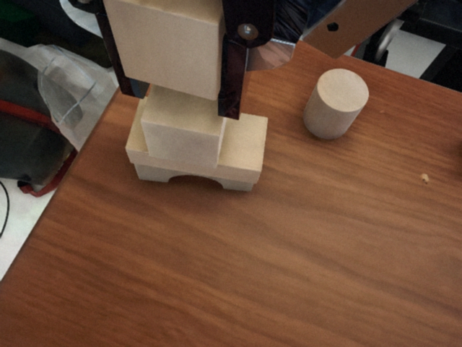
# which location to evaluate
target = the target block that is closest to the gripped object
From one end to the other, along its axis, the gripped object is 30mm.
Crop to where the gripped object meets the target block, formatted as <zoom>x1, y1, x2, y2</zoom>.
<zoom>90, 0, 320, 230</zoom>
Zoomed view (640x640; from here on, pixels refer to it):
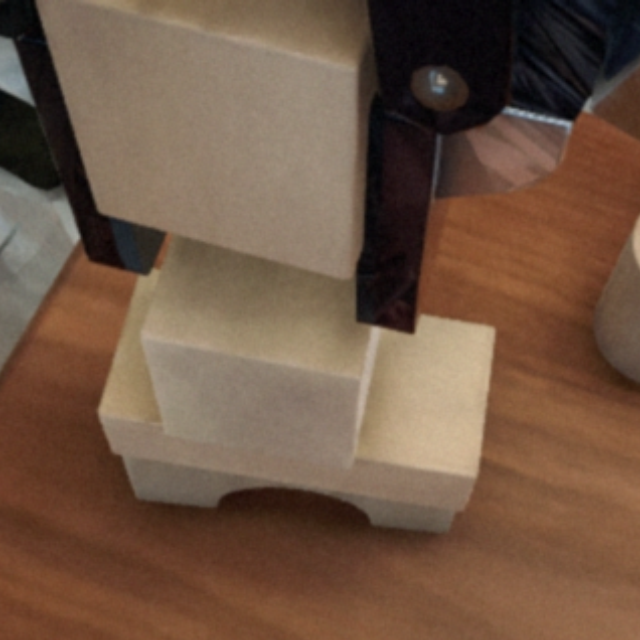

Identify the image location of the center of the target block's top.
[274, 265]

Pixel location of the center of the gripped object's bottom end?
[264, 153]

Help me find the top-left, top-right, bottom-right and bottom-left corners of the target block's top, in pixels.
[193, 161], [400, 201], [361, 379], [136, 336]

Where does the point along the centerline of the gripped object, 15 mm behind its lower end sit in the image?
[257, 48]

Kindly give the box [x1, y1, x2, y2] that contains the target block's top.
[136, 161, 400, 379]

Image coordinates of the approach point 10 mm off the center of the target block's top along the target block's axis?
[272, 218]

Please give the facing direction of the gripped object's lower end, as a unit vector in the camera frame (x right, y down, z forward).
[-0.06, 0.43, 0.90]

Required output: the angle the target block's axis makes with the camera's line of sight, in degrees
36 deg

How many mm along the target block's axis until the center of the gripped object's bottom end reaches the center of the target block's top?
23 mm

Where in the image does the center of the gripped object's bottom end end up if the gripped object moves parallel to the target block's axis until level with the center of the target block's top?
[269, 274]

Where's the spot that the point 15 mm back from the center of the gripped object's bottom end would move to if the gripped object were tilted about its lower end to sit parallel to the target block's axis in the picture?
[260, 50]

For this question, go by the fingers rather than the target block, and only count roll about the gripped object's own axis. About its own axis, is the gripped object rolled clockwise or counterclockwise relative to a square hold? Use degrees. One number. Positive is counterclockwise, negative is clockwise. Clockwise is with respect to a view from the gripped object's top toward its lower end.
-3

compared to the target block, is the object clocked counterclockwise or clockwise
clockwise

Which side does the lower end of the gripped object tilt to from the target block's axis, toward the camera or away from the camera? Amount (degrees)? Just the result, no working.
toward, 1 deg

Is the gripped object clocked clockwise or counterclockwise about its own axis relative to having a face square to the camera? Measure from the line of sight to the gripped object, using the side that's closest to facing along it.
clockwise

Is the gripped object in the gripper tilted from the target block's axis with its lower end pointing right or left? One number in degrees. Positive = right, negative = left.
+1

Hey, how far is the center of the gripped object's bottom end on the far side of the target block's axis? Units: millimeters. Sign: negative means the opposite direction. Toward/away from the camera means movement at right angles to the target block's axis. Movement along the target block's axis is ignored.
-1
